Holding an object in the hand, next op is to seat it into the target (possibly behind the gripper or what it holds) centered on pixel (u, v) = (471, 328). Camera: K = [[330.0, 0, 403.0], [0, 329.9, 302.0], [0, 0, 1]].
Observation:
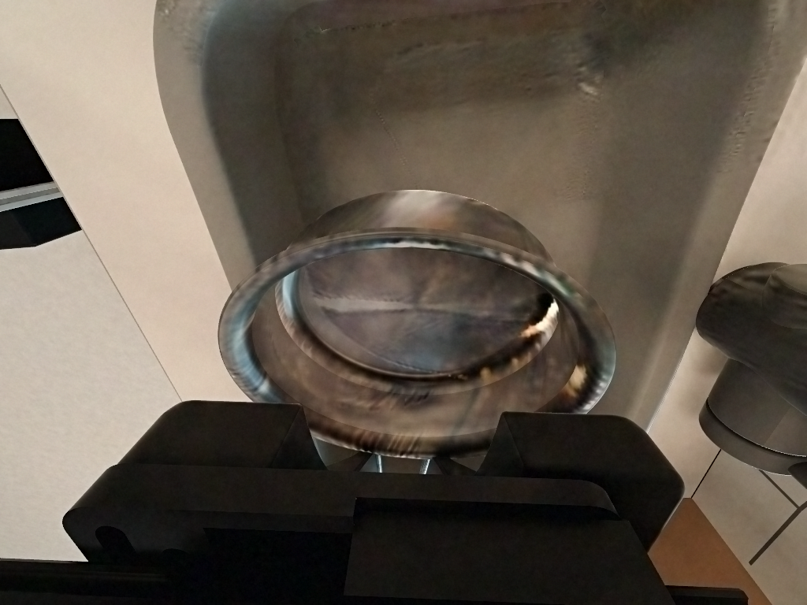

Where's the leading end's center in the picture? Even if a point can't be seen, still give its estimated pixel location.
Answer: (414, 307)
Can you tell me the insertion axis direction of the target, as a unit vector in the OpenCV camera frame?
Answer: [0.00, -0.49, 0.87]
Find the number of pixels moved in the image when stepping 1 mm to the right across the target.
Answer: 2.5
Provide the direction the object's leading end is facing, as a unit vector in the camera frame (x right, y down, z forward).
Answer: [0.09, -0.70, 0.71]
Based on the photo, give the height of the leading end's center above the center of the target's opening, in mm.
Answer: 16.4 mm
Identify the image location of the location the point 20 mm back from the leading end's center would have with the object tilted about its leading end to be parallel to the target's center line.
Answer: (416, 344)
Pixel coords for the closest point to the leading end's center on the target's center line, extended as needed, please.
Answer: (480, 354)
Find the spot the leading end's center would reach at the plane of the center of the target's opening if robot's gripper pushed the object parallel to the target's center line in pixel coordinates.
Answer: (413, 285)
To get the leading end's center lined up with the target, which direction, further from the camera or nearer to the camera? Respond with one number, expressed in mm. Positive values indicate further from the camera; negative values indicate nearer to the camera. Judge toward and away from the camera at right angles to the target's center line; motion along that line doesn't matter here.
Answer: +24.6
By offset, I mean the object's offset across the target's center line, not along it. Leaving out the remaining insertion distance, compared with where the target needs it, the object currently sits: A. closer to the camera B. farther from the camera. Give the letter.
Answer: A
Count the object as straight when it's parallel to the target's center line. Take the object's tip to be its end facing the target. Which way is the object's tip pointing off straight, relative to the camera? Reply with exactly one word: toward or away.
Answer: toward
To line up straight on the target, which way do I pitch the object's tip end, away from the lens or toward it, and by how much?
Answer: Away from the lens, 14°
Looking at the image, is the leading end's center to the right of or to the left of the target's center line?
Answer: left
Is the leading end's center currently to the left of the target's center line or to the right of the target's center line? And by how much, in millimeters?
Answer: left, 18.7 mm
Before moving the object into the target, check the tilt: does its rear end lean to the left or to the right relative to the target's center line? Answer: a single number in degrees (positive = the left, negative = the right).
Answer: +9
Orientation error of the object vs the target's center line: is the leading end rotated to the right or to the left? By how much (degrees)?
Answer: right, 9°
